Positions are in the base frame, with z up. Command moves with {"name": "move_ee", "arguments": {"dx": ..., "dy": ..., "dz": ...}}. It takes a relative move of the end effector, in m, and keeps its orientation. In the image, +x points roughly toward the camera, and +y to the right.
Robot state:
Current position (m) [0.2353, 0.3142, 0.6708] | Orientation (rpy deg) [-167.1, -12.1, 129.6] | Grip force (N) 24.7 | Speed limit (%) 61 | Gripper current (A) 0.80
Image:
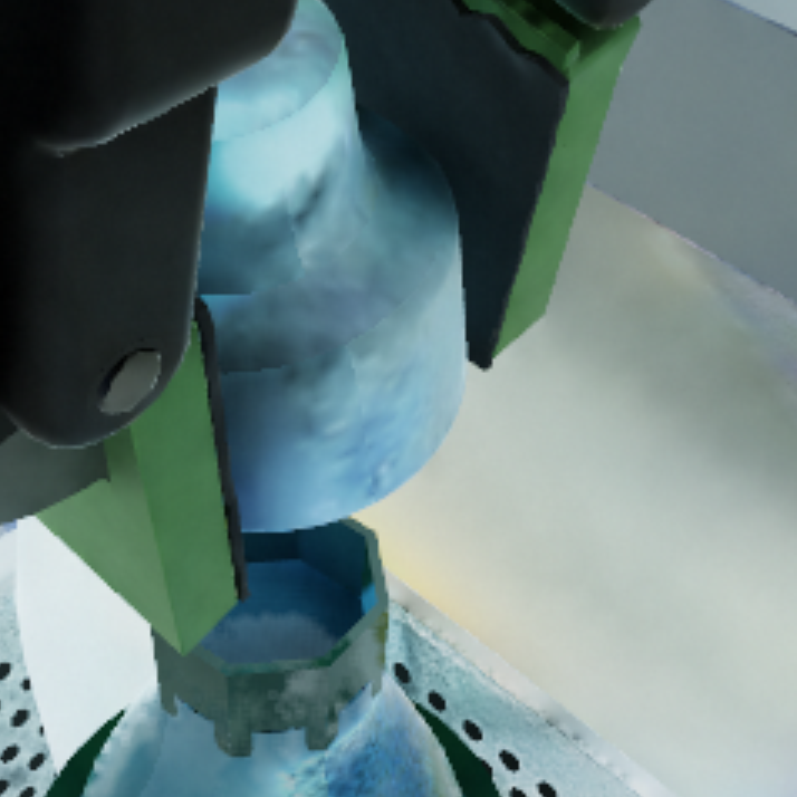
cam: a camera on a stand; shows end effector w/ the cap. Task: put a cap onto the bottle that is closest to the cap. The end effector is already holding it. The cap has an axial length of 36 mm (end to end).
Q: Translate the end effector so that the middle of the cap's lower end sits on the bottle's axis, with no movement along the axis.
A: {"name": "move_ee", "arguments": {"dx": -0.0039, "dy": -0.0016, "dz": 0.0000}}
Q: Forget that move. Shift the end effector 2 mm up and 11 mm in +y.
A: {"name": "move_ee", "arguments": {"dx": 0.0000, "dy": 0.0110, "dz": 0.0020}}
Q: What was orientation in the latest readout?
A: [-167.1, -12.1, 129.6]
